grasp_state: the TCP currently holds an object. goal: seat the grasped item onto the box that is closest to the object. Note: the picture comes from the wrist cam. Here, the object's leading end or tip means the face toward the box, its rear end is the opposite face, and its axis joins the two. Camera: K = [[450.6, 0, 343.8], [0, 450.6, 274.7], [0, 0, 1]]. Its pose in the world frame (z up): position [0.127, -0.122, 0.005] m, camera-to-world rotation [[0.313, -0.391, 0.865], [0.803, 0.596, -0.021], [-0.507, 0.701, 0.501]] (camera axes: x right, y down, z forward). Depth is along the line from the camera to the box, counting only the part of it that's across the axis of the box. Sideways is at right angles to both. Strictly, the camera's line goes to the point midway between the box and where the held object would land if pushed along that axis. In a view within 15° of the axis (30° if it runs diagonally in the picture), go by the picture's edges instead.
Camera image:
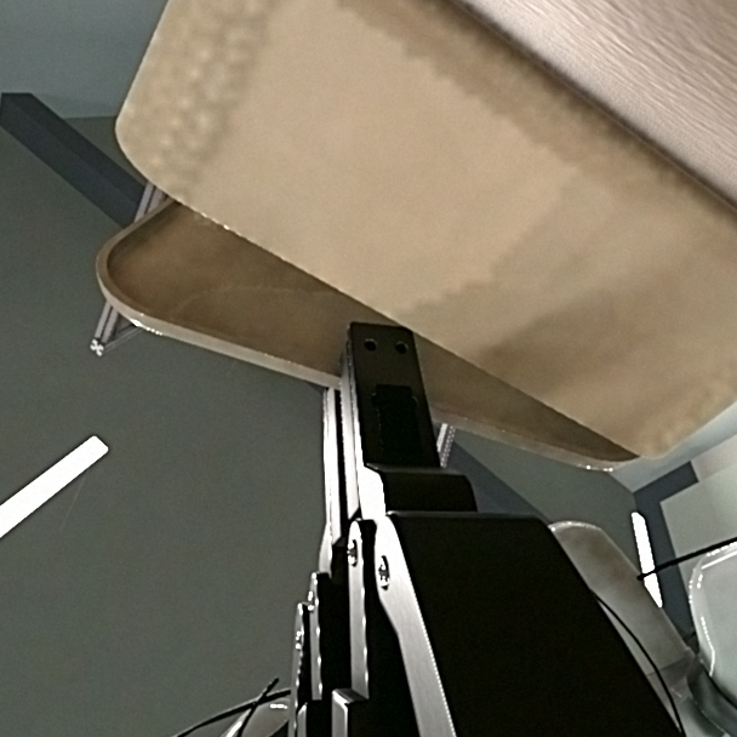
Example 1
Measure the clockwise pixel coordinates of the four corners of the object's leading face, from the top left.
(45, 283), (211, 168), (568, 285), (689, 489)

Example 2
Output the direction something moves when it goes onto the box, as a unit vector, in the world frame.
[0.00, 0.00, -1.00]

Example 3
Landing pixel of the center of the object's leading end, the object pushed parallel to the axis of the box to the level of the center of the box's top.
(427, 231)

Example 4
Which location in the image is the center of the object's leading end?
(385, 284)

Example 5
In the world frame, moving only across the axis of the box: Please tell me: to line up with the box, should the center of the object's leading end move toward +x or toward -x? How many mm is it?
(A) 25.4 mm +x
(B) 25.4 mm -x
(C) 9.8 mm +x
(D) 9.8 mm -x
D

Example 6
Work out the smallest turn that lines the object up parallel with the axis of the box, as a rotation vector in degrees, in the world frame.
[15, -1, 0]

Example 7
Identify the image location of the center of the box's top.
(423, 240)

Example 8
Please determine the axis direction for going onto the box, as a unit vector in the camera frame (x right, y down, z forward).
[0.51, -0.70, -0.50]

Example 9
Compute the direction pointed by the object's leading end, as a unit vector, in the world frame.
[-0.02, -0.26, -0.97]

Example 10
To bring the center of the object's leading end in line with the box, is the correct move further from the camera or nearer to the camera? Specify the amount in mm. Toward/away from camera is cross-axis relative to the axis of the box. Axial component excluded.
9.8 mm nearer

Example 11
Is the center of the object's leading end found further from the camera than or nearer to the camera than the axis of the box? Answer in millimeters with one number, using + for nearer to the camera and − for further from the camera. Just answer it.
-9.8

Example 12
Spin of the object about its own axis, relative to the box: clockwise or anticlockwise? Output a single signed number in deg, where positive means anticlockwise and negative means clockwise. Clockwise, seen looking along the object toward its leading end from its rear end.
3

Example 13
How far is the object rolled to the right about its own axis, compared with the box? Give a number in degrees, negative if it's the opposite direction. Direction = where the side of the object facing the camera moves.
-3

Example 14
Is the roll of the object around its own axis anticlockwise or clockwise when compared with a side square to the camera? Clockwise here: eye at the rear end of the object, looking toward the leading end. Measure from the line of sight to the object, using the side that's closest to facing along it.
Clockwise

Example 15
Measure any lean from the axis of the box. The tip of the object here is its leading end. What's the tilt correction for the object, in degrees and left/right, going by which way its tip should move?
15° right
